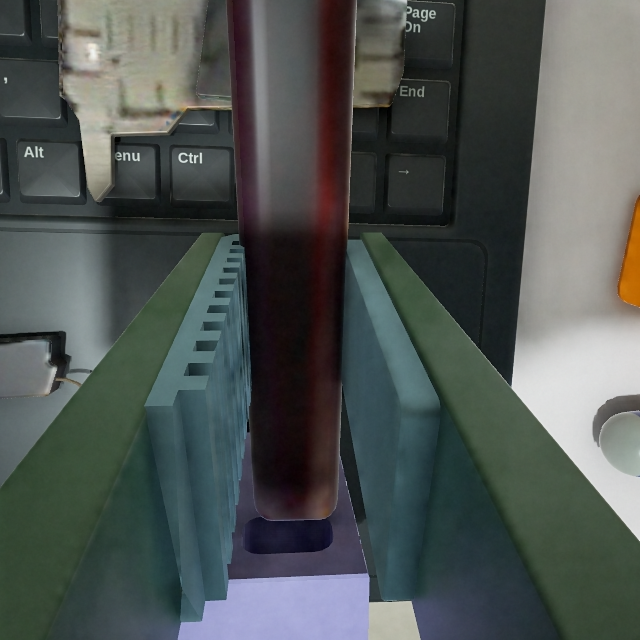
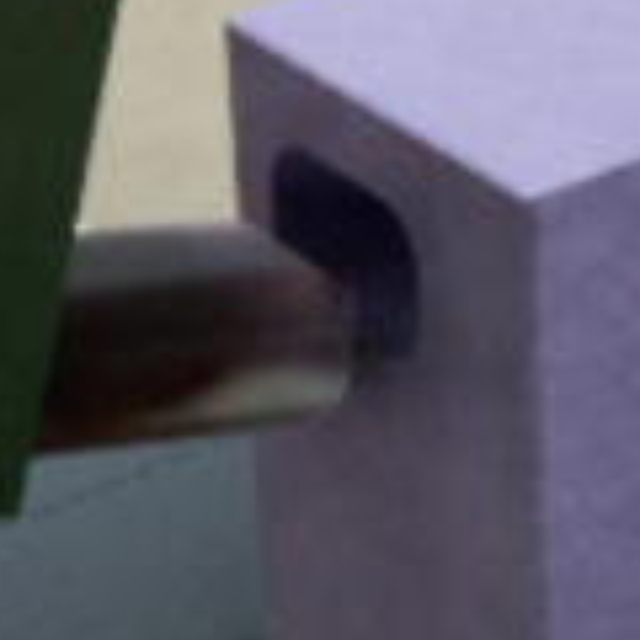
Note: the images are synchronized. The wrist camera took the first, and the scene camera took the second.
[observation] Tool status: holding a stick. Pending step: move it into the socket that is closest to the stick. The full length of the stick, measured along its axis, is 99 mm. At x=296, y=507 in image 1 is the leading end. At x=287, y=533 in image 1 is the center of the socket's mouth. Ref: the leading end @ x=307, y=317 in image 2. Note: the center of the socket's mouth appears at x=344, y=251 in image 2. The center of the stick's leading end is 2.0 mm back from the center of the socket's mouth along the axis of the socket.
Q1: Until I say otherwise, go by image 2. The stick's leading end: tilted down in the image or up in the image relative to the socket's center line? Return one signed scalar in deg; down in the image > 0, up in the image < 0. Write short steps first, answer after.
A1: Leading end at x=307, y=317
10 mm back along its center line: x=183, y=329
If it were straight, that would be at x=181, y=364
The difference has a component of 32.3 px up in the image
At about 15.19 px/mm, that's 32.3 / 15.19 = 2.1 mm
Its tail end leans asin(2.1 / 10) = 12° that way, so its leading end points down in the image
Answer: 12
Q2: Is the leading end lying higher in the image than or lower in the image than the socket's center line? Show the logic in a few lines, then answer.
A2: Leading end at x=307, y=317, socket at x=344, y=251
Gap along the axis ≈ 2.0 mm
Pushed straight in, it lands at x=332, y=307
Its miss has a component of 48.7 px down in the image
Scale that way ≈ 14.97 px/mm
Offset = 48.7 / 14.97 = 3.3 mm
Answer: Lower
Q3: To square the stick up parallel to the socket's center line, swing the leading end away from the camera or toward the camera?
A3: Toward
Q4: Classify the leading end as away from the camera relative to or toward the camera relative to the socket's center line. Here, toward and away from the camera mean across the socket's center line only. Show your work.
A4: Image 2: leading end at x=307, y=317, socket at x=344, y=251
Image 1: leading end at x=296, y=507, socket at x=287, y=533
Let g be the gap along the axis, d the offset away from image 2's camera, and s the offset downward in image 2
s ≈ 3.3 mm
In image 2 it looks 3.8 mm out along the axis: 0.88 g + 0.48 d = 3.8
In image 1 it looks 1.8 mm across the axis (right is positive): 0.84 d - 0.54 s = 1.8
Solving: g = 2.0 mm, d = 4.3 mm
Answer: Away
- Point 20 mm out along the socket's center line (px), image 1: x=286, y=432
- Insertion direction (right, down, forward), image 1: [0.00, 0.99, 0.17]
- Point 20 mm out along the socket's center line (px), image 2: x=86, y=346
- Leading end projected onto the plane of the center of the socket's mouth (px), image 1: x=296, y=517
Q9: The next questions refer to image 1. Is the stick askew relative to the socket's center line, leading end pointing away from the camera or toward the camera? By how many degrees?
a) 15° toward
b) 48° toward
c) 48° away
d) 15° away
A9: d
